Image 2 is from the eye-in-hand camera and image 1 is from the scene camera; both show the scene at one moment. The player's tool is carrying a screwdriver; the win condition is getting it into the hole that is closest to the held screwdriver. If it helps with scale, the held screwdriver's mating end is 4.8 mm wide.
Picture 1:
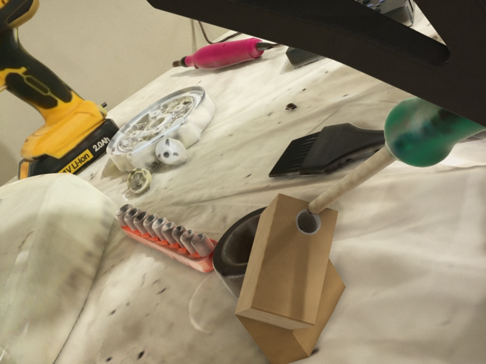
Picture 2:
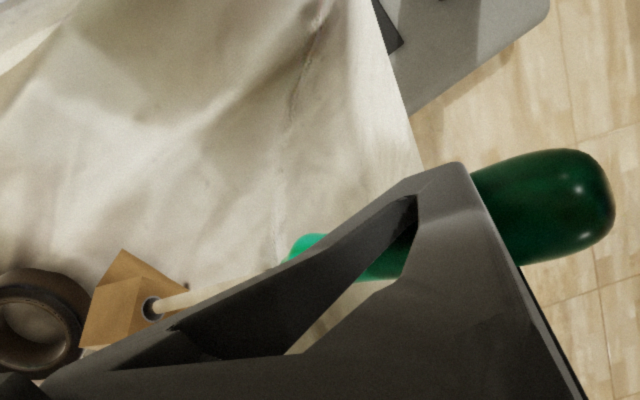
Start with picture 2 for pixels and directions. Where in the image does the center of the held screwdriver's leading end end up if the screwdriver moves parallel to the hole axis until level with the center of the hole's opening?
[145, 310]
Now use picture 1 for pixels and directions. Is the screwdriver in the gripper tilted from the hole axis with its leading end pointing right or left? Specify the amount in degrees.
left, 3°
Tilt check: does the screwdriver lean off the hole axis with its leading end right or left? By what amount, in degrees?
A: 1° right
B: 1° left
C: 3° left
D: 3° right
C
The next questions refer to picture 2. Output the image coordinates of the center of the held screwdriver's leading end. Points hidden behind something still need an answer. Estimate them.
[147, 309]
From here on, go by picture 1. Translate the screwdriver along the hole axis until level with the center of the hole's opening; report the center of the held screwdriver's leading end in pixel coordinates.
[307, 213]
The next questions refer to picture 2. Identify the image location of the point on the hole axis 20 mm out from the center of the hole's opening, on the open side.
[185, 303]
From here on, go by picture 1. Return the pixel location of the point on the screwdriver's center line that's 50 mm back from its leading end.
[364, 172]
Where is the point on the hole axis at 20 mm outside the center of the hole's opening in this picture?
[324, 209]
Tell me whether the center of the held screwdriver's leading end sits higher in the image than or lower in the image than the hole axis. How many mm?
higher, 3.4 mm
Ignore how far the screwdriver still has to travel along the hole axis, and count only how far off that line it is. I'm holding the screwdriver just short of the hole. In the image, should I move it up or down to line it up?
down
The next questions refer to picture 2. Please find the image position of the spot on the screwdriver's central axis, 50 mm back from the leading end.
[238, 285]
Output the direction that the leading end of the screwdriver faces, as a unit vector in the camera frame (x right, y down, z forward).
[-0.76, 0.28, 0.59]
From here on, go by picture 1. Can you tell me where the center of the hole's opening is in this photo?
[308, 221]
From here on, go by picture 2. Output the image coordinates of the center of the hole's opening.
[153, 309]
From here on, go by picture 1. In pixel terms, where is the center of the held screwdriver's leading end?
[308, 212]
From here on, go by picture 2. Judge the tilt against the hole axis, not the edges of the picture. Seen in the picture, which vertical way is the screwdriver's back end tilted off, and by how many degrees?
Up, 3°
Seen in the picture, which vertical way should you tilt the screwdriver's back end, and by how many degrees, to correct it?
Down, 3°
